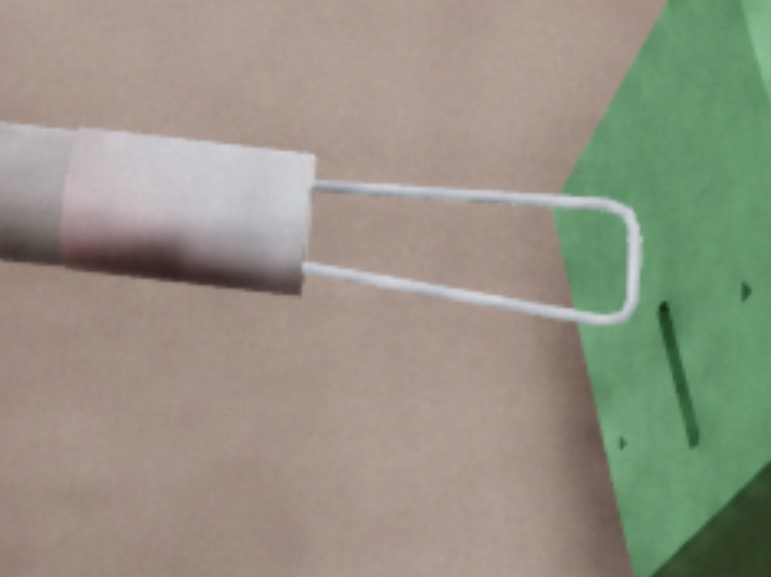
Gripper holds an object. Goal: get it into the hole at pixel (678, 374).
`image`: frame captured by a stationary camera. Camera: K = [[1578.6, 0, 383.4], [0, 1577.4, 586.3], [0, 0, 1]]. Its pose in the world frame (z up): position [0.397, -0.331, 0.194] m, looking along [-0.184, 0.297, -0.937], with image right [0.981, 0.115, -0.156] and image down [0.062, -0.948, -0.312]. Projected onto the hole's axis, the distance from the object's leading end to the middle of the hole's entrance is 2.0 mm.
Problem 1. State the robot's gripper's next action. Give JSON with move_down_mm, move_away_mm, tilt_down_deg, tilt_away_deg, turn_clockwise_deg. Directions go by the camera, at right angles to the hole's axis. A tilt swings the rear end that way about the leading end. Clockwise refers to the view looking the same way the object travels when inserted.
{"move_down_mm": 9.1, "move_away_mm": -3.4, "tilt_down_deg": 7, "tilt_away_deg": -15, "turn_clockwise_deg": -1}
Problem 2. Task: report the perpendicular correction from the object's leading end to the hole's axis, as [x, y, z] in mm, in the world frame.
[1.9, -9.4, -1.6]
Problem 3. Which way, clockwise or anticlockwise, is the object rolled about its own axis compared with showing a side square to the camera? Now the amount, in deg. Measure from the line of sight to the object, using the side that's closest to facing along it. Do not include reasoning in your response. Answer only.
33.6° anticlockwise
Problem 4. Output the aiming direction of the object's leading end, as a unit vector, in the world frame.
[0.98, 0.02, -0.21]
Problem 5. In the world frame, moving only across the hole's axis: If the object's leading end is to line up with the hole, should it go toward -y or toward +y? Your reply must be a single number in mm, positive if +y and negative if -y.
-9
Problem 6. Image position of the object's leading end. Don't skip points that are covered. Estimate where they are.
(640, 266)
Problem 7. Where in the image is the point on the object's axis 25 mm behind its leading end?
(349, 233)
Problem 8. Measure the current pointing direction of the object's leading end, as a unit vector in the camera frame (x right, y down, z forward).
[0.99, 0.10, 0.03]
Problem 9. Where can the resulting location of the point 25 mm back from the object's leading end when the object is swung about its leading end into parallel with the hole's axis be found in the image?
(358, 267)
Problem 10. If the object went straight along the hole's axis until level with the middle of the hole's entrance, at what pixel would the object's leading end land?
(662, 265)
